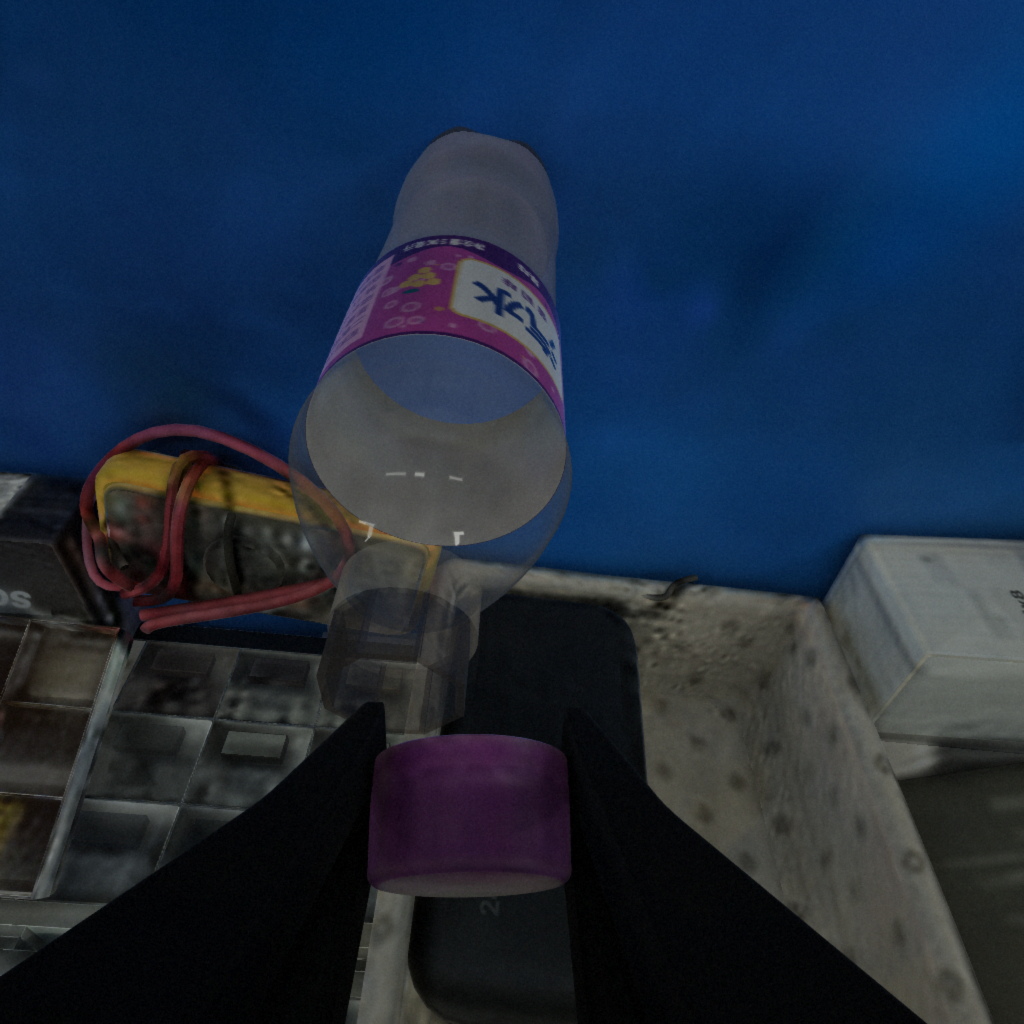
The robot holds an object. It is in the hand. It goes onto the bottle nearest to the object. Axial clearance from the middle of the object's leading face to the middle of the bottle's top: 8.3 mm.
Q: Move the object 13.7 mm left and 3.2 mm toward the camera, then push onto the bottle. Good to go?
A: Not yet. Swing the object's back end 4.6° left and 11.0° toward the camera, pivoting on its leading end. Then make that move, and push it straight on.
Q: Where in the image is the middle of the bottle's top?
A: [392, 696]
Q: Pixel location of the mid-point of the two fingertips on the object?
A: [474, 733]
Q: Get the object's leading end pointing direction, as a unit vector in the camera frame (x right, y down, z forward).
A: [-0.02, -0.81, 0.58]
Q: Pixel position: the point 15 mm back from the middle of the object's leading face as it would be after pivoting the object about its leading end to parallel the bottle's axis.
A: [463, 864]
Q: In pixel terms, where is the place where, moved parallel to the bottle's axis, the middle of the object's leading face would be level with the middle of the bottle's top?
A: [474, 715]
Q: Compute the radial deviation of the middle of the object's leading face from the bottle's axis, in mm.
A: 14.1 mm
